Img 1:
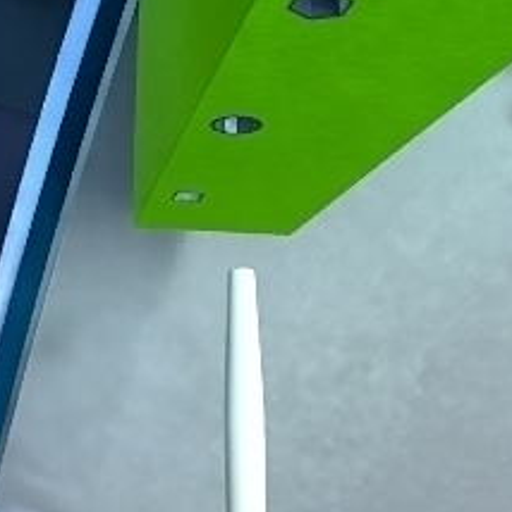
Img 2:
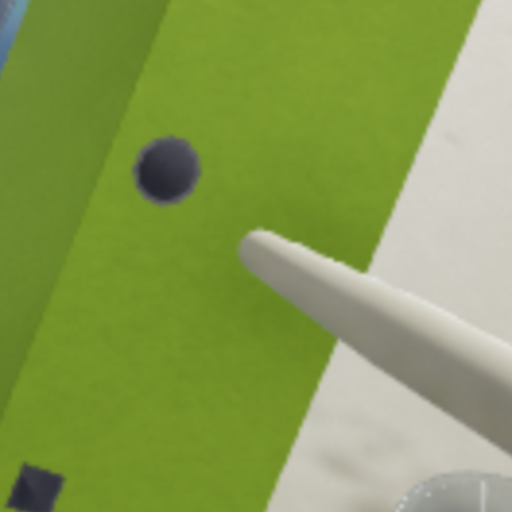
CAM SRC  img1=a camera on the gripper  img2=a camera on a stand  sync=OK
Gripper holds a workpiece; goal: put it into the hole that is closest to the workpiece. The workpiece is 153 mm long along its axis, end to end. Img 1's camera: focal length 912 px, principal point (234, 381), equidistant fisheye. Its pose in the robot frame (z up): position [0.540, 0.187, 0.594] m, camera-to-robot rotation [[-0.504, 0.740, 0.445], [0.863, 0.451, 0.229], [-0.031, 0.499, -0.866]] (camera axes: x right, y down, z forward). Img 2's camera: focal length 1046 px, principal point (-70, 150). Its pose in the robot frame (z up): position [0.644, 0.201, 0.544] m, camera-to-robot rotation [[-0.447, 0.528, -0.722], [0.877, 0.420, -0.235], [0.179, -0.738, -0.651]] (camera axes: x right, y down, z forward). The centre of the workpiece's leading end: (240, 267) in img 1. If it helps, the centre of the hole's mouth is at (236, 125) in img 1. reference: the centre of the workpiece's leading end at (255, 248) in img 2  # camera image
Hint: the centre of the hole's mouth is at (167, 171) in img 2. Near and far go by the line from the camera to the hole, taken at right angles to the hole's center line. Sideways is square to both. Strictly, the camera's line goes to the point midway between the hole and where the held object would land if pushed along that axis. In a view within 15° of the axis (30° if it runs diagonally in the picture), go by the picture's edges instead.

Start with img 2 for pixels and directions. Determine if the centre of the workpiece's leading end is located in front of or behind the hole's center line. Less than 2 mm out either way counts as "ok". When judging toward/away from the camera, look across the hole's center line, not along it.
ok

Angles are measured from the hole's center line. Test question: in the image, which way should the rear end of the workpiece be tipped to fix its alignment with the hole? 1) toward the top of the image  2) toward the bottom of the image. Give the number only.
1

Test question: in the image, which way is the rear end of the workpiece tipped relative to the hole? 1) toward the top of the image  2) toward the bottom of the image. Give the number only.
2

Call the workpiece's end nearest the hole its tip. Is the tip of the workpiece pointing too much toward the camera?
Yes

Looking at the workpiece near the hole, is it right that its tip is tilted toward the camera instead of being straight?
Yes

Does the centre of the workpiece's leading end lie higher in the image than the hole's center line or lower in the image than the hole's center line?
Lower

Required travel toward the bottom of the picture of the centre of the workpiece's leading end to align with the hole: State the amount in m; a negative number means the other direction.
-0.003
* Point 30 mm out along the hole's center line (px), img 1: (237, 364)
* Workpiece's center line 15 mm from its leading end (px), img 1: (243, 388)
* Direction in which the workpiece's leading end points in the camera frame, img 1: [-0.02, -1.00, 0.02]
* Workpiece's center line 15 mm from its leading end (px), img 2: (369, 315)
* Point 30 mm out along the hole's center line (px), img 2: (347, 241)
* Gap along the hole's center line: 0.018 m
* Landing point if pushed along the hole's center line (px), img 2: (166, 206)
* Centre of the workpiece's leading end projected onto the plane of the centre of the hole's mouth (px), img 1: (240, 134)

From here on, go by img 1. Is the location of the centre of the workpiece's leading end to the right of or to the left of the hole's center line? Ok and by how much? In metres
0.000 m
